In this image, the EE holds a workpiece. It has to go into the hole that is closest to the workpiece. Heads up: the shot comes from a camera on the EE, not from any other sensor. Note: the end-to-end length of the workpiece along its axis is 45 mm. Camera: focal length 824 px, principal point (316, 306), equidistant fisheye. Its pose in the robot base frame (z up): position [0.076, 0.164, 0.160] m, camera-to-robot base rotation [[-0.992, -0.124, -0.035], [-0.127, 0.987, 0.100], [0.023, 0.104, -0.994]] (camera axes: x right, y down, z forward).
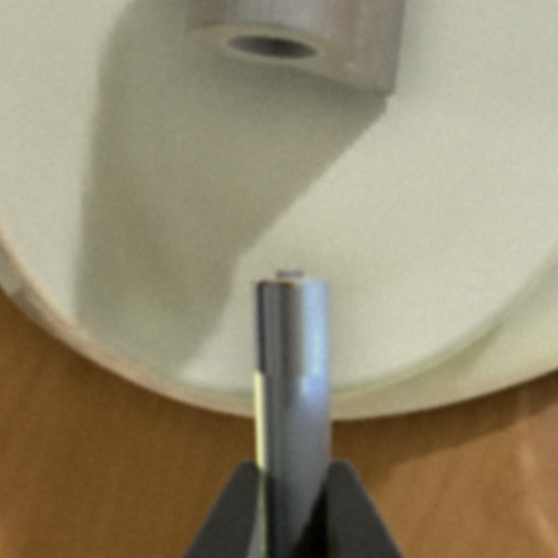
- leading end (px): (289, 270)
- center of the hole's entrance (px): (271, 47)
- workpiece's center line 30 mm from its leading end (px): (292, 496)
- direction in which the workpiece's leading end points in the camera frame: [-0.01, -0.99, -0.10]
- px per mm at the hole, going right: 8.4
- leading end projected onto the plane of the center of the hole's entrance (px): (316, 62)
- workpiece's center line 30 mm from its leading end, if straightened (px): (262, 495)

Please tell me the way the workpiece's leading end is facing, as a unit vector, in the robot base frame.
[0.14, -0.99, 0.00]

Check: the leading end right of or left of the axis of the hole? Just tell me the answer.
right

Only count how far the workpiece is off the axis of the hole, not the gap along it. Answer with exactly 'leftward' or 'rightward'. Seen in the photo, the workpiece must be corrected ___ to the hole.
leftward

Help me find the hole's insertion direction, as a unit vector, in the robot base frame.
[0.00, -1.00, 0.00]

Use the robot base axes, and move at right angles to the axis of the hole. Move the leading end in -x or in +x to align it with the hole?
+x

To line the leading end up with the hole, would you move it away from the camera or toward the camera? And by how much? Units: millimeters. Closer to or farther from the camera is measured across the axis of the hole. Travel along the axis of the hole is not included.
toward, 6.1 mm

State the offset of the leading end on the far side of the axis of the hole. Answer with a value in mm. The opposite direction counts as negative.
6.1

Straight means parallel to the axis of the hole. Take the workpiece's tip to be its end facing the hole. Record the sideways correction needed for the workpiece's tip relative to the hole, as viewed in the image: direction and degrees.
Right, 8°

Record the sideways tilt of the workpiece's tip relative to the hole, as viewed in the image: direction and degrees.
Left, 8°
